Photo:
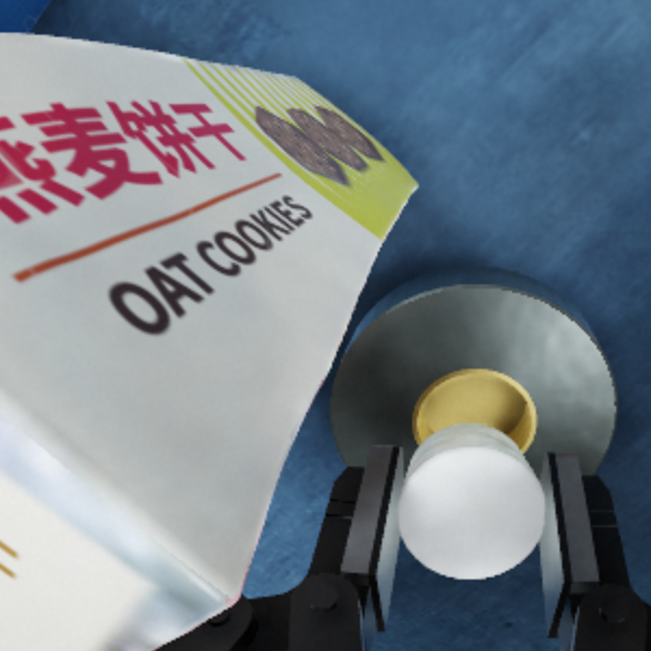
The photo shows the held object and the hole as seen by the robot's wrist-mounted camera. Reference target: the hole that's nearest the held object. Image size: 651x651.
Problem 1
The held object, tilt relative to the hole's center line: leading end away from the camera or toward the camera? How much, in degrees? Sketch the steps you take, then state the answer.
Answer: If it were straight, the held object would be seen about 37° from end-on
It's seen about 22° from end-on
Its tail end leans 37 - 22 = 15° toward the camera, so its leading end points away from the camera
Answer: Away, 15 degrees
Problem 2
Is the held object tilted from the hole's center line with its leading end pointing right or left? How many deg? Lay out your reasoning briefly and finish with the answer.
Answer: Leading end at (467, 478)
20 mm back along its center line: (471, 511)
If it were straight, that would be at (469, 530)
The difference has a component of 3.6 px right
At about 4.39 px/mm, that's 3.6 / 4.39 = 0.8 mm
Its tail end leans asin(0.8 / 20) = 2° that way, so its leading end points left
Answer: Left, 2 degrees
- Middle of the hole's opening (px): (474, 424)
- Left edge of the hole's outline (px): (417, 426)
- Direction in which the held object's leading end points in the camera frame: [-0.02, -0.13, 0.99]
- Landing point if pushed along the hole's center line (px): (466, 424)
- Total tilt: 15 degrees
